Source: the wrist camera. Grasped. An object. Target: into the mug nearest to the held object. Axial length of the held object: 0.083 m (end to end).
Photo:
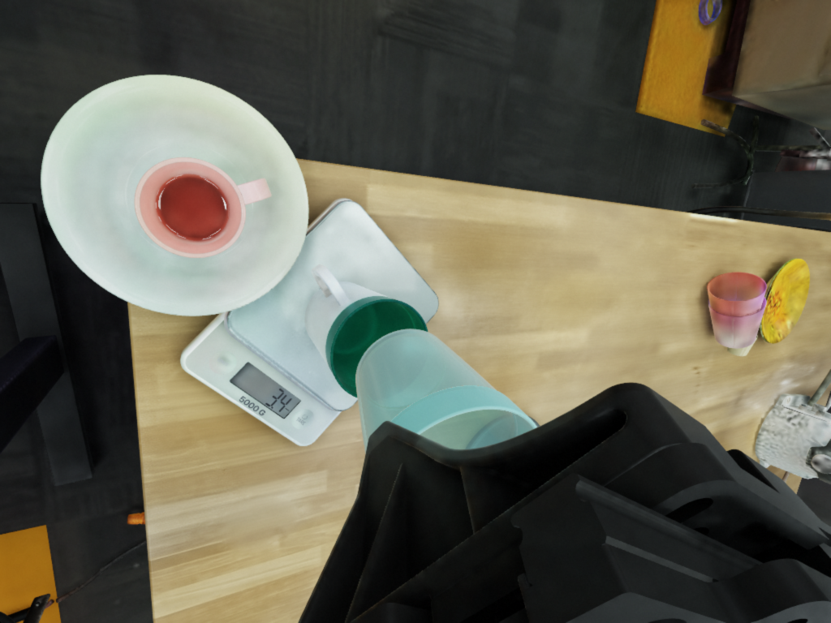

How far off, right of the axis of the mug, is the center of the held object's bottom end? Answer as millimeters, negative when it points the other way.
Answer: -9.6
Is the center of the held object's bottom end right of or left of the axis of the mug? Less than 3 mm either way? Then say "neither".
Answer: left
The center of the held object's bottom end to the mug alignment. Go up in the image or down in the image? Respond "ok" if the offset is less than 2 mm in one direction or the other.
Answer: down
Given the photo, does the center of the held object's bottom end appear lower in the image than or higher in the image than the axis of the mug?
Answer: higher
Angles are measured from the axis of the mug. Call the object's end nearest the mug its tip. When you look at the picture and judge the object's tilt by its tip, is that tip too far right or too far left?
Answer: The tip is too far right.
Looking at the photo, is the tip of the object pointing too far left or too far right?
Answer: It's pointing too far right.
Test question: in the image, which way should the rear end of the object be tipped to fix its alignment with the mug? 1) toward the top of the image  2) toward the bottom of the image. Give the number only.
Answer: 1
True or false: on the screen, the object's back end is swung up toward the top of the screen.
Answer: False
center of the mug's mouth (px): [383, 351]
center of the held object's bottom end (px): [402, 370]
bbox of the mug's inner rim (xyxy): [333, 301, 427, 398]
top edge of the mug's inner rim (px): [381, 301]
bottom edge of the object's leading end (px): [400, 408]
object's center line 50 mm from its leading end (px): [433, 428]
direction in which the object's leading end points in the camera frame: [-0.32, -0.43, 0.85]
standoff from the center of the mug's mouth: 52.1 mm
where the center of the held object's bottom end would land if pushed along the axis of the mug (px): [369, 342]
